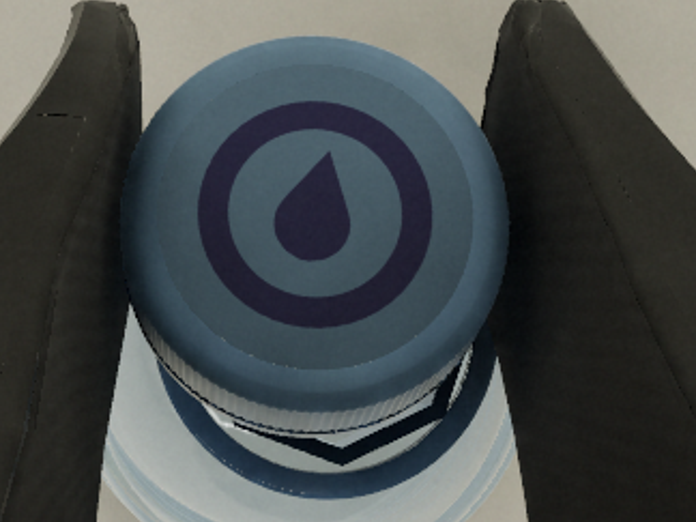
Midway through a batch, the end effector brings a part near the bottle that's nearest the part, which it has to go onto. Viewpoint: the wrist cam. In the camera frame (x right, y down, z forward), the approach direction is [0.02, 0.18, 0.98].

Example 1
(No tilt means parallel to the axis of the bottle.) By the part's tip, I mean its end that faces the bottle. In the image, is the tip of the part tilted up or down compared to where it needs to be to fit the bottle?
down
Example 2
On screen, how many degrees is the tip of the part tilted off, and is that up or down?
9°, down
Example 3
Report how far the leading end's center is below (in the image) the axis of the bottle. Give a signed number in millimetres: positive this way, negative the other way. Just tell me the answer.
-5
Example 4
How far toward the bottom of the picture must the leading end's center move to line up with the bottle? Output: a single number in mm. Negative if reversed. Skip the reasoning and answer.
5
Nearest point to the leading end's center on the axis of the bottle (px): x=334, y=313
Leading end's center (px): x=307, y=252
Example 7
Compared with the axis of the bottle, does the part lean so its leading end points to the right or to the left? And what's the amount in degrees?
0°
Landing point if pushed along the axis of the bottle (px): x=305, y=255
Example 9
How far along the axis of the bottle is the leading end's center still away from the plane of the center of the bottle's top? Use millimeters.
Hard to tell when looking along the axis: about 0 to 7 mm. A look from the side would help.
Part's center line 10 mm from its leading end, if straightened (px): x=312, y=241
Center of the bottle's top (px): x=332, y=315
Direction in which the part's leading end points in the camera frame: [0.01, 0.33, 0.94]
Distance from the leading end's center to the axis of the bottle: 6 mm
